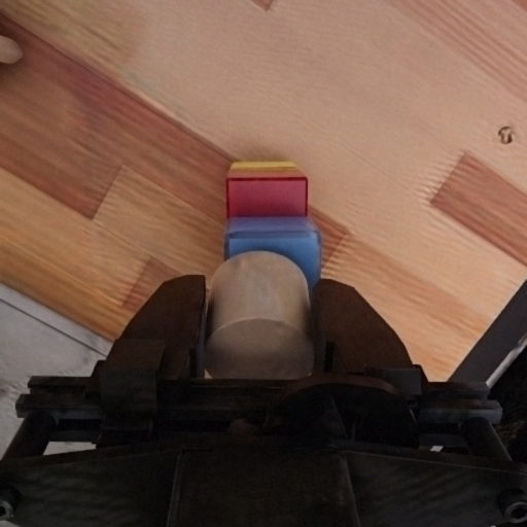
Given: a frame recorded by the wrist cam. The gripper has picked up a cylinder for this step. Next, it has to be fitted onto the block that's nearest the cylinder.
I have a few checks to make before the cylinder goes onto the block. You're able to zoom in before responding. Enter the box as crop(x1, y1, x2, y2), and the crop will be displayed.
crop(130, 160, 380, 410)
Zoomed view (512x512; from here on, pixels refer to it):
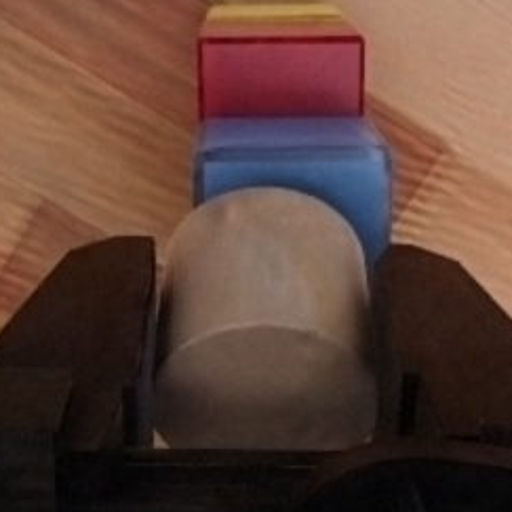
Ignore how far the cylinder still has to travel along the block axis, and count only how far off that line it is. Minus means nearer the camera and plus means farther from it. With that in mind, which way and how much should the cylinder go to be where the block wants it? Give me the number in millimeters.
-1 mm
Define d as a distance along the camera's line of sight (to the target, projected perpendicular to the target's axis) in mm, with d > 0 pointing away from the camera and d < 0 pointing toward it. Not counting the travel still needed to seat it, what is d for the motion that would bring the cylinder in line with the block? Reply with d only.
-1
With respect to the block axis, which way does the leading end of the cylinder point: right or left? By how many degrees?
right, 3.8°
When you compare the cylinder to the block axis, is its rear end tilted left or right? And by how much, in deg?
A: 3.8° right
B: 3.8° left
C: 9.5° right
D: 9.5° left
B
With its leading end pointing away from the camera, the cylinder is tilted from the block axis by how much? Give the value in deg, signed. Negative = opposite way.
-21.1
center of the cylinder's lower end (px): (264, 266)
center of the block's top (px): (293, 243)
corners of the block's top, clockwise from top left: (191, 151), (394, 148), (389, 331), (196, 335)
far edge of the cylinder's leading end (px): (276, 339)
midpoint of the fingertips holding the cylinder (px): (264, 301)
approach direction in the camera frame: [-0.03, -0.26, 0.97]
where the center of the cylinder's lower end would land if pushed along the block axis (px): (263, 254)
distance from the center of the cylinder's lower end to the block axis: 5 mm
